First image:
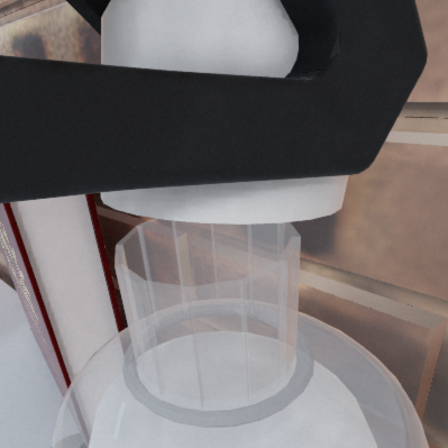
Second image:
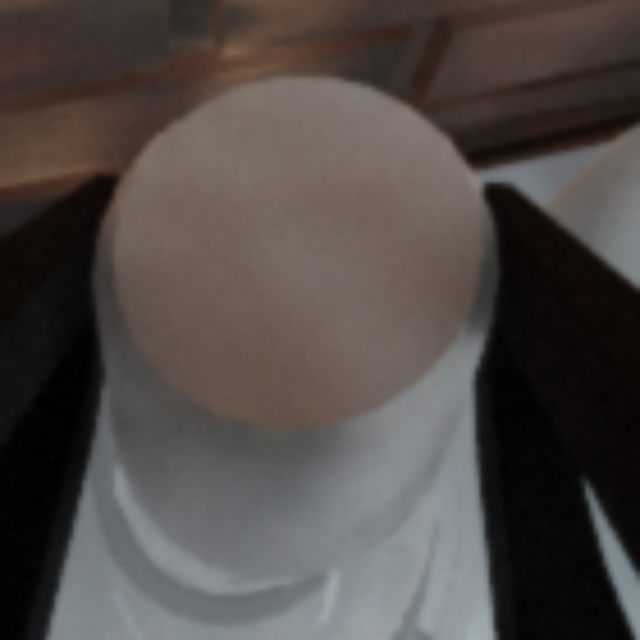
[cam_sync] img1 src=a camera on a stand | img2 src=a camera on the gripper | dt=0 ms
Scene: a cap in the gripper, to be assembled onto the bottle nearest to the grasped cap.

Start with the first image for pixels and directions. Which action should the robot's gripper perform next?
Tilt the cap's upper end 9° to the left and 11° nearer to the camera, pivoting on its lower end. Shift the cap 3.0 mm to the left. Then guide it straight on.

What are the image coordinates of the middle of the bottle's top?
(200,240)

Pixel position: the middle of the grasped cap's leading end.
(214,197)

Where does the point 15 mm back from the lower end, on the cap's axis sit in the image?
(223,98)

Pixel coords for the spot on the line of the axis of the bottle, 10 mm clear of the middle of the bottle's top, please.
(195,187)

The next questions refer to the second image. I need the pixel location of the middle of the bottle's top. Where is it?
(258,413)

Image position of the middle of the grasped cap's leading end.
(286,378)

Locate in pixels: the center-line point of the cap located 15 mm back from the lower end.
(292,311)

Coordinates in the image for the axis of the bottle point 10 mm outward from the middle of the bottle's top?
(268,398)

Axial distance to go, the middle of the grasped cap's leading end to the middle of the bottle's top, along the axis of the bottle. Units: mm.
8.1 mm

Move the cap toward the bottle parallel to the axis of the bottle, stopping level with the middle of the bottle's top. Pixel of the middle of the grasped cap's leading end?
(278,391)

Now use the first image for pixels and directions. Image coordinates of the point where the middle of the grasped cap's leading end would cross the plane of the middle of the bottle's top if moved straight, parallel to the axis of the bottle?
(218,240)

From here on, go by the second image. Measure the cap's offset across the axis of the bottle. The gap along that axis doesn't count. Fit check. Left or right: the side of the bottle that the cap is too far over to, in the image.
Right

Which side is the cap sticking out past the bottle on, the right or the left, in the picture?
right
